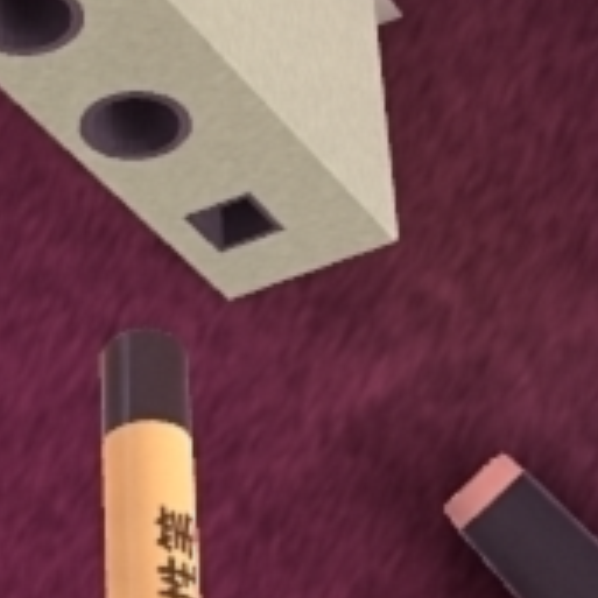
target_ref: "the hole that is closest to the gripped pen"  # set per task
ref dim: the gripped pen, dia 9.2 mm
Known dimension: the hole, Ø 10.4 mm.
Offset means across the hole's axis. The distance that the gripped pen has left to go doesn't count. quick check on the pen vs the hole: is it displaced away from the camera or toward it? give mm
toward the camera, 4.1 mm

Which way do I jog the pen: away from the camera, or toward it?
away
